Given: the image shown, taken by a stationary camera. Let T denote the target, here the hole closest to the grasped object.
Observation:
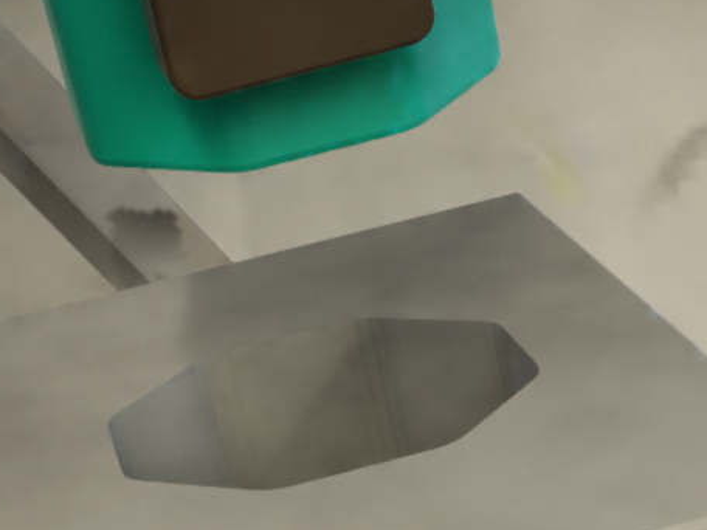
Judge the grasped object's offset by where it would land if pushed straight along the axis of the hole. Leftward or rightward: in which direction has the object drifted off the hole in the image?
Rightward
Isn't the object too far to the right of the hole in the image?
Yes
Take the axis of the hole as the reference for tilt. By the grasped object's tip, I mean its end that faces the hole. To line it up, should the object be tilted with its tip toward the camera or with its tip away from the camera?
Tilt it 5° with its tip toward the camera.
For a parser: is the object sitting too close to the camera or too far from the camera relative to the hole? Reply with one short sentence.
It is too far from the camera.
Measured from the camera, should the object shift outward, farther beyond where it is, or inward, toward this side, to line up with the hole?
Inward
